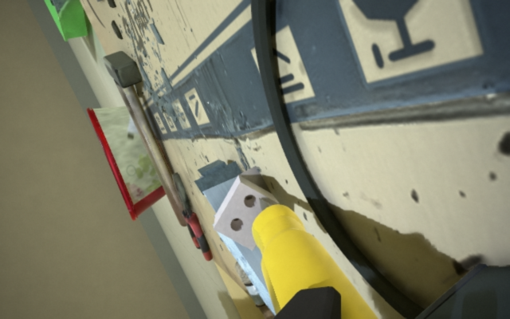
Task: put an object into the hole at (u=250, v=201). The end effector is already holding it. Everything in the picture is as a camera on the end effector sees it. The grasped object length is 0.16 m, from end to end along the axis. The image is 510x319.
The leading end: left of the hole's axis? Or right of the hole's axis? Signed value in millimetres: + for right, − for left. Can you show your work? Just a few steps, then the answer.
Leading end at (262, 200), hole at (250, 201)
Gap along the axis ≈ 1.2 mm
Pushed straight in, it lands at (262, 200)
Its miss has a component of 11.7 px right
Scale that way ≈ 1.52 px/mm
Offset = 11.7 / 1.52 = 7.7 mm
Answer: 7.7
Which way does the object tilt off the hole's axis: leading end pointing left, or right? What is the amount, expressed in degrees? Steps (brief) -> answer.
Leading end at (262, 200)
50 mm back along its center line: (277, 229)
If it were straight, that would be at (271, 217)
The difference has a component of 6.0 px right
At about 1.93 px/mm, that's 6.0 / 1.93 = 3.1 mm
Its back end leans asin(3.1 / 50) = 4° that way, so its leading end points left
Answer: left, 4°
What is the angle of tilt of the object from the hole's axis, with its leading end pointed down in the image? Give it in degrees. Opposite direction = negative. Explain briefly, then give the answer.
Leading end at (262, 200)
50 mm back along its center line: (277, 229)
If it were straight, that would be at (271, 217)
The difference has a component of 12.4 px down in the image
At about 1.92 px/mm, that's 12.4 / 1.92 = 6.5 mm
Its back end leans asin(6.5 / 50) = 7° that way, so its leading end points up in the image
Answer: -7
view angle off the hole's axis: 11°
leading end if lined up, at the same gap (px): (250, 201)
